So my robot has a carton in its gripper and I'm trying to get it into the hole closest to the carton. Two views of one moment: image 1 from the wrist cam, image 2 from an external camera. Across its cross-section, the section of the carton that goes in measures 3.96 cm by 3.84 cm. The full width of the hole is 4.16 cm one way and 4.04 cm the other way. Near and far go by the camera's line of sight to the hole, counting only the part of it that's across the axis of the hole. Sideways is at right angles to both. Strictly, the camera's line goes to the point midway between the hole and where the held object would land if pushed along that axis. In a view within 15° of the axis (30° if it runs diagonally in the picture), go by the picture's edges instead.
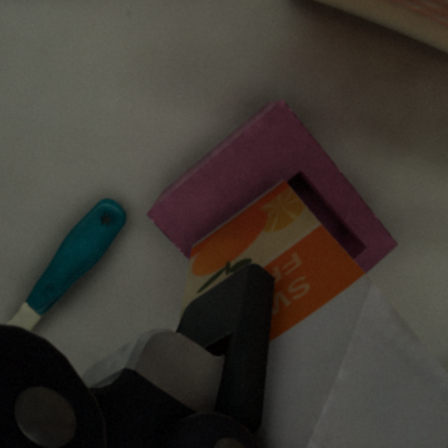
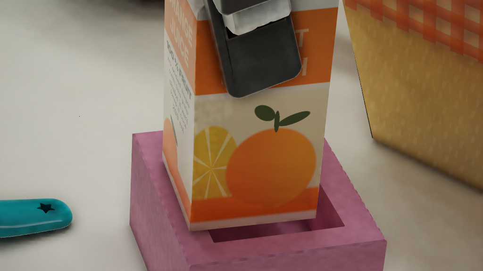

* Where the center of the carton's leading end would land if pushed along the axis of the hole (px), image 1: (270, 250)
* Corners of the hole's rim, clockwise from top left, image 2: (177, 166), (302, 152), (345, 226), (212, 243)
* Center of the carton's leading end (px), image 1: (270, 251)
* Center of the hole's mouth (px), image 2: (259, 195)
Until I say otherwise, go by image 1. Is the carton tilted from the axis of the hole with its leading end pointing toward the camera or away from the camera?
Toward
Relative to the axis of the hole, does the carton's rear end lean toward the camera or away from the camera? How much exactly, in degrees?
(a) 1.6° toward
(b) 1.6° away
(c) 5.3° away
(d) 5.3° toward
b
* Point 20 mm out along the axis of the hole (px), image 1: (303, 270)
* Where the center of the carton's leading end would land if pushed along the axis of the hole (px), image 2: (237, 190)
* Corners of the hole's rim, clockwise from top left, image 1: (208, 244), (300, 168), (366, 247), (281, 317)
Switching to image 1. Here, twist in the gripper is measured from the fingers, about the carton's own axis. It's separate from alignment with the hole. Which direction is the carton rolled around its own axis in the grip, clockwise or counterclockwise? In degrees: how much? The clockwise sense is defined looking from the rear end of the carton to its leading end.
Clockwise, 5.7°
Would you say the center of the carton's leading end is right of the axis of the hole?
No
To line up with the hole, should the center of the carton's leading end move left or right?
Right
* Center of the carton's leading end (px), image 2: (237, 187)
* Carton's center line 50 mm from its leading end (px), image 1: (302, 332)
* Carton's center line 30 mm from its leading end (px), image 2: (243, 107)
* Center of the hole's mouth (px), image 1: (291, 247)
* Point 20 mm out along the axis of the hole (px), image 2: (264, 142)
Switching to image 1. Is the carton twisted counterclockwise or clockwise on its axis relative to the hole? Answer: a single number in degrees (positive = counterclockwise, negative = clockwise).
-2.1
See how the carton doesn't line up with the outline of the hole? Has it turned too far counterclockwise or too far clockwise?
clockwise
